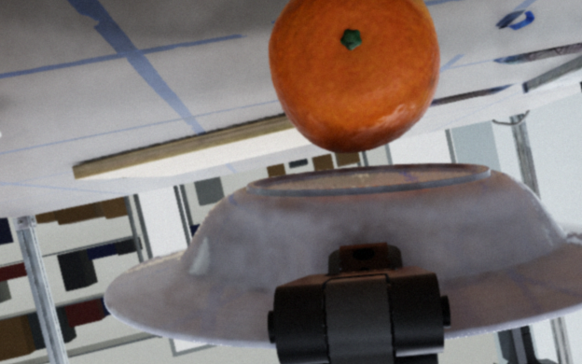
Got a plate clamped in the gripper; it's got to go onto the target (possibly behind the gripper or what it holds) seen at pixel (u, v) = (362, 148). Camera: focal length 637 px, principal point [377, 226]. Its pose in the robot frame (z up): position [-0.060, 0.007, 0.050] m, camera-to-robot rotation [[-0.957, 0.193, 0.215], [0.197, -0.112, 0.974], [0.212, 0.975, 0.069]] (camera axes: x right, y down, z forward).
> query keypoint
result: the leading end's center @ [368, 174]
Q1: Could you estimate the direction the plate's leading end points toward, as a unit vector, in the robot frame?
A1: [-0.16, -0.06, -0.98]
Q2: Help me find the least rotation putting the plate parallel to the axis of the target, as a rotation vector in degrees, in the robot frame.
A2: [4, -9, 0]
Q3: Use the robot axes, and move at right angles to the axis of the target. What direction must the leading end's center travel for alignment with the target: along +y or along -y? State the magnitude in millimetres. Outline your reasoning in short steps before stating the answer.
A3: Move right ≈ -0.3 mm, along [-0.98, 0.21, 0.00]
Move farther from the camera ≈ 4.9 mm, along [0.21, 0.98, 0.00]
y: -0.3 × 0.21 + 4.9 × 0.98 = 4.7 mm
Final answer: +y, 4.7 mm
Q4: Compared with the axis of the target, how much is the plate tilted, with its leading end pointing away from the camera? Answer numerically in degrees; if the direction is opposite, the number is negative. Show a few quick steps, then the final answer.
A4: If it were straight, the plate would be seen about 89° from end-on
It's seen about 95° from end-on
Its tail end leans 95 - 89 = 6° farther from the camera, so its leading end points closer to the camera
Final answer: -6
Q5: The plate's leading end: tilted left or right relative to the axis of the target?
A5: right
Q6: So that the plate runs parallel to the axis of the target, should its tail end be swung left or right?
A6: right
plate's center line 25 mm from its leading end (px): [372, 231]
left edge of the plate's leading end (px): [247, 182]
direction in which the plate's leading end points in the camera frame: [-0.07, -0.98, -0.17]
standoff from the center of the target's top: 11.6 mm
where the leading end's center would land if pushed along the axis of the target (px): [362, 147]
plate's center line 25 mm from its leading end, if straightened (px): [380, 231]
